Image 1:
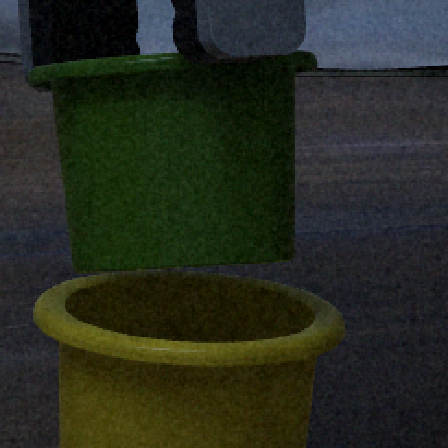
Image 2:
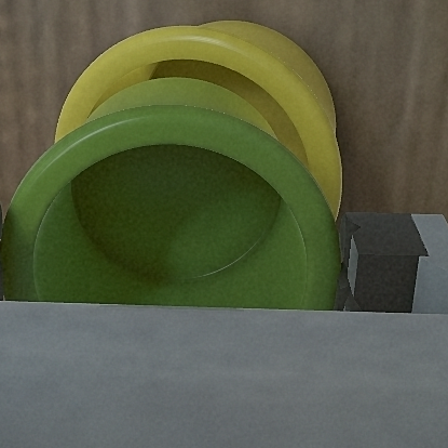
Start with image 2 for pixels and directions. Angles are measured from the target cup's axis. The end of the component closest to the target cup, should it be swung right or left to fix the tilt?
It should be swung right.

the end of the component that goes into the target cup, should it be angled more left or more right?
right

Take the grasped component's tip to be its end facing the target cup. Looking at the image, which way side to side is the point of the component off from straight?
Left

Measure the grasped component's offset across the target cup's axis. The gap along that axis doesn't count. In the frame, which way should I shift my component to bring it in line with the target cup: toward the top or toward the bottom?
bottom
